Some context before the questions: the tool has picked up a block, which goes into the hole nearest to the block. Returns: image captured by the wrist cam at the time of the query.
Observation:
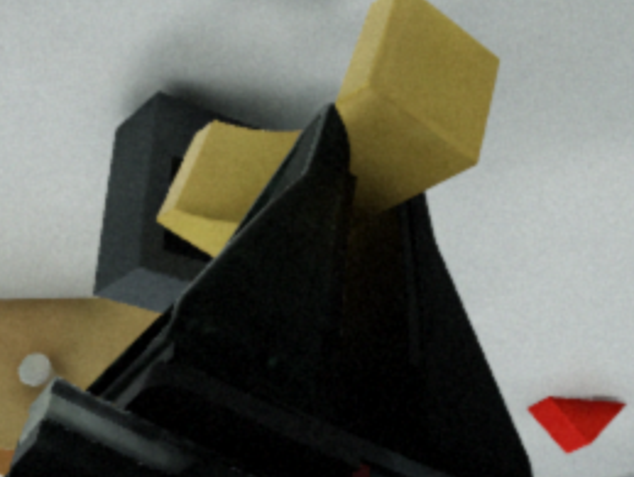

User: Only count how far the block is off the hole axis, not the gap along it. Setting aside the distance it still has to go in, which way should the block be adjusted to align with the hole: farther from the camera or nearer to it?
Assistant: Farther
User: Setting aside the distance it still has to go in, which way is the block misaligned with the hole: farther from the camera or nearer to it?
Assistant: Nearer
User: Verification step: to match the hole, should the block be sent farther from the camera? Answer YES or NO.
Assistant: YES
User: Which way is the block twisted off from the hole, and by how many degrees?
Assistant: Clockwise, 17°
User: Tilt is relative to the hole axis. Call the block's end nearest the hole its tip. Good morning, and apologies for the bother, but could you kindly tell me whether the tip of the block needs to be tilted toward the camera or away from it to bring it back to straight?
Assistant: Toward
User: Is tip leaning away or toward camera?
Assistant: away
